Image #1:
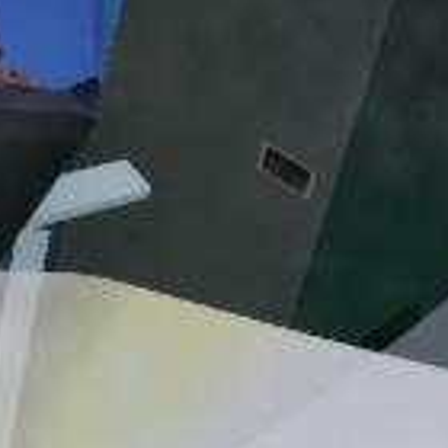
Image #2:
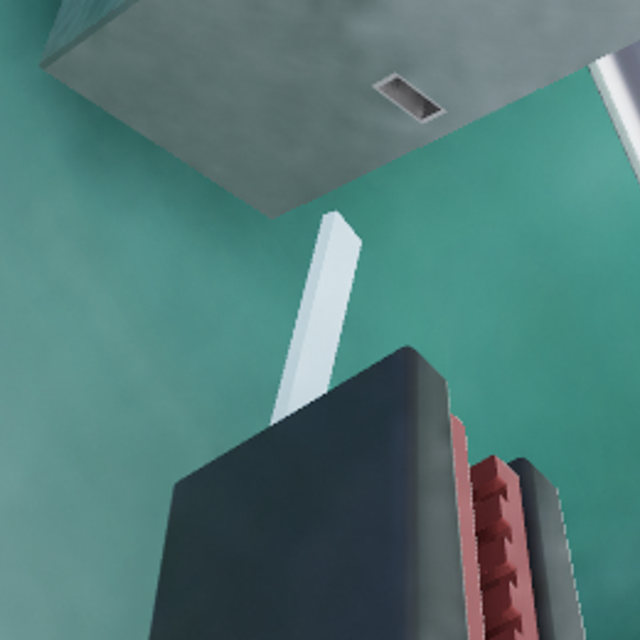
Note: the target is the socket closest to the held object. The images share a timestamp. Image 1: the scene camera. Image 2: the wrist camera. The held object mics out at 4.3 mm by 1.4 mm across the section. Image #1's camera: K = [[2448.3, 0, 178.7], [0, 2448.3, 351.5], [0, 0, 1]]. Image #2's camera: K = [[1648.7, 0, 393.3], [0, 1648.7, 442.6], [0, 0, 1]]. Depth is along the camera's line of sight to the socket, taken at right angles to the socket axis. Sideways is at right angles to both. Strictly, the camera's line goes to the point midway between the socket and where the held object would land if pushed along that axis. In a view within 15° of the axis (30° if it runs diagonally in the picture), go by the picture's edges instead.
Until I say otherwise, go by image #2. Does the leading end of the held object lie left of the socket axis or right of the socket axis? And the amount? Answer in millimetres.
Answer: 3.0 mm left
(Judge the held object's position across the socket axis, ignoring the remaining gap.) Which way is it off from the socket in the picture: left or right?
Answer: Left
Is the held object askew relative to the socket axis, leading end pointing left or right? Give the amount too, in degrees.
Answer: 1° left
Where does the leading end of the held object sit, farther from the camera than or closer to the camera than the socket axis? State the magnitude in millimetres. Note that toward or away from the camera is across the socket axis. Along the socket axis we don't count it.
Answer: 6.9 mm closer
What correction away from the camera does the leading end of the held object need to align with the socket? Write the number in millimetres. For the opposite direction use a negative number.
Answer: 6.9
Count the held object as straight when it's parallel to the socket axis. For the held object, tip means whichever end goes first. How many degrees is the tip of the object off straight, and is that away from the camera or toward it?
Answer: 11°, away from the camera
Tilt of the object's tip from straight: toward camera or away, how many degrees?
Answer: Away, 11°
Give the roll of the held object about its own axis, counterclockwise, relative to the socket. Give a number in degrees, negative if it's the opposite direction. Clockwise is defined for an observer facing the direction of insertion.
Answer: -15
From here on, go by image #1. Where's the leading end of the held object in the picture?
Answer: (135, 178)
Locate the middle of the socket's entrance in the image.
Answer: (286, 170)
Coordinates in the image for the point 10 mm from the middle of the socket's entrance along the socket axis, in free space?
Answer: (233, 203)
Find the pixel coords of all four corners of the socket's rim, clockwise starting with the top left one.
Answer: (267, 145), (311, 172), (304, 195), (260, 168)
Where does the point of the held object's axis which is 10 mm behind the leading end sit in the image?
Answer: (73, 194)
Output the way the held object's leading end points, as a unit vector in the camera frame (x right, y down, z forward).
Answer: [0.61, -0.21, 0.77]
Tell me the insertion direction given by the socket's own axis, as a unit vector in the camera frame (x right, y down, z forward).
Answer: [0.59, -0.40, 0.70]
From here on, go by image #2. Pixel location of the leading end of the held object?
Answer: (342, 228)
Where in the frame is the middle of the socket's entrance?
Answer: (409, 98)
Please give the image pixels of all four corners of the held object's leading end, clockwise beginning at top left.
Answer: (323, 214), (336, 210), (361, 241), (348, 245)
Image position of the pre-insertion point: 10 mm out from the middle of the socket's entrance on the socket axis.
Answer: (388, 180)
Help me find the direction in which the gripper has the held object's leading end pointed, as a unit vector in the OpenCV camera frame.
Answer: [0.16, -0.79, 0.59]
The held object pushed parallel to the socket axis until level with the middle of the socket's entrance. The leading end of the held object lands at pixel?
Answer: (391, 48)
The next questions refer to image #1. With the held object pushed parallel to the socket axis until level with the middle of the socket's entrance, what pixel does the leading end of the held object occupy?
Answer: (250, 112)
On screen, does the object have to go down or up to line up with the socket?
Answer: Down
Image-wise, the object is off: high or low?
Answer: High
